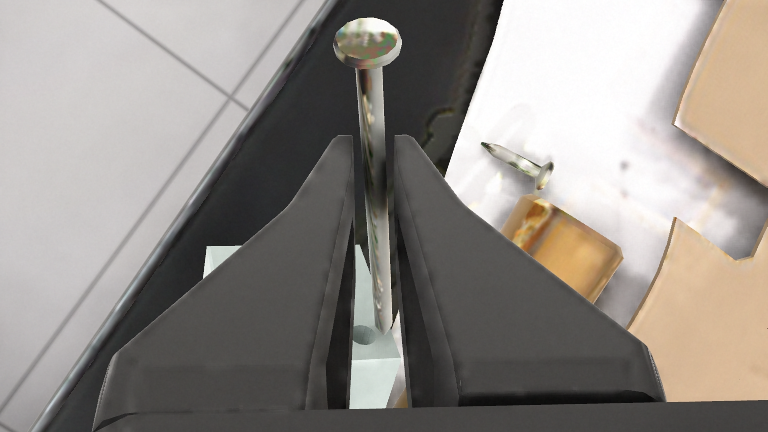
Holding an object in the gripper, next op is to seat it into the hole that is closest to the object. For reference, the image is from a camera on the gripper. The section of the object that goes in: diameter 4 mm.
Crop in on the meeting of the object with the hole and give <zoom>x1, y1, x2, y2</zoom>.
<zoom>350, 210, 490, 350</zoom>
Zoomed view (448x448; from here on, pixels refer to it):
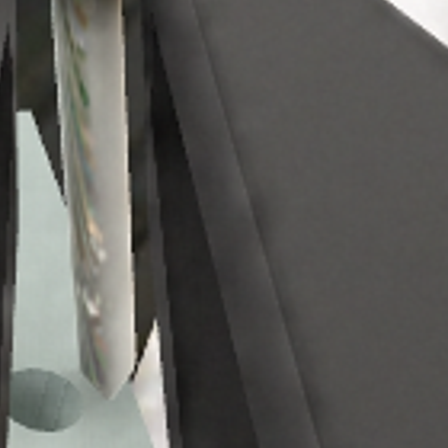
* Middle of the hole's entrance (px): [41, 399]
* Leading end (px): [108, 395]
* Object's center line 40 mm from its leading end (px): [89, 63]
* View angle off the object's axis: 29 degrees
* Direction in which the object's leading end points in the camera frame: [0.03, 0.60, 0.80]
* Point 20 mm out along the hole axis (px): [100, 187]
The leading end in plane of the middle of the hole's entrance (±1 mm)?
Yes
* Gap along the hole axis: 1 mm
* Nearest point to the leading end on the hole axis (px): [42, 394]
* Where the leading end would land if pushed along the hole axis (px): [107, 401]
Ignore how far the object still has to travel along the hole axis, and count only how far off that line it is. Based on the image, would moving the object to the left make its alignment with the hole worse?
No
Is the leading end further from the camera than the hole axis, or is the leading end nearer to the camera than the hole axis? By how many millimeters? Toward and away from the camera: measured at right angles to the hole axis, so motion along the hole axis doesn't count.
Further, 2 mm
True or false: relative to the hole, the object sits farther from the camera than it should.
True
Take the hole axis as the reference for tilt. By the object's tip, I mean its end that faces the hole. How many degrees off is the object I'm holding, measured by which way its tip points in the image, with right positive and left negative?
10°
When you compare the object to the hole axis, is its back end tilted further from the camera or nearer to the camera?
Nearer
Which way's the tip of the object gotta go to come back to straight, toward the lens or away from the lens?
Toward
